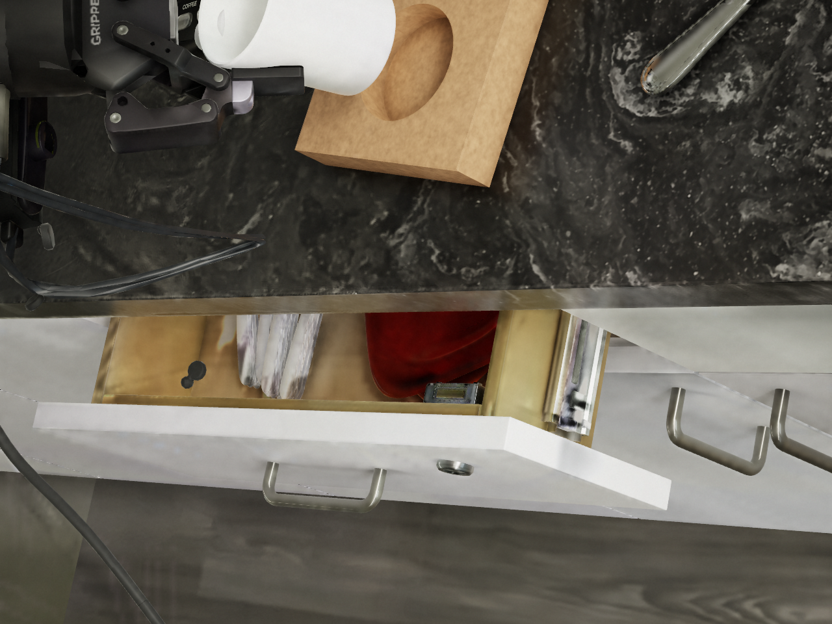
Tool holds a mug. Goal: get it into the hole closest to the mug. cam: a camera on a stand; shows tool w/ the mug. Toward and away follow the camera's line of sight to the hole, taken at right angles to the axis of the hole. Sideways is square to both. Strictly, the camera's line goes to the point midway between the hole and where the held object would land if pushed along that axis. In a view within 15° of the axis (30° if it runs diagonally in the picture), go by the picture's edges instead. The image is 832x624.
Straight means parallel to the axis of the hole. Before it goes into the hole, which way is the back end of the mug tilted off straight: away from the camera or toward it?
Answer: The back end is tilted 5° away from the camera.
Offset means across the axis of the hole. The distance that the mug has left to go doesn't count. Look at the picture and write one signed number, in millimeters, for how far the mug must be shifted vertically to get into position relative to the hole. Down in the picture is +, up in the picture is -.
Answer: -1.1 mm
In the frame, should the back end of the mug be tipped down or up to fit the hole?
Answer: up
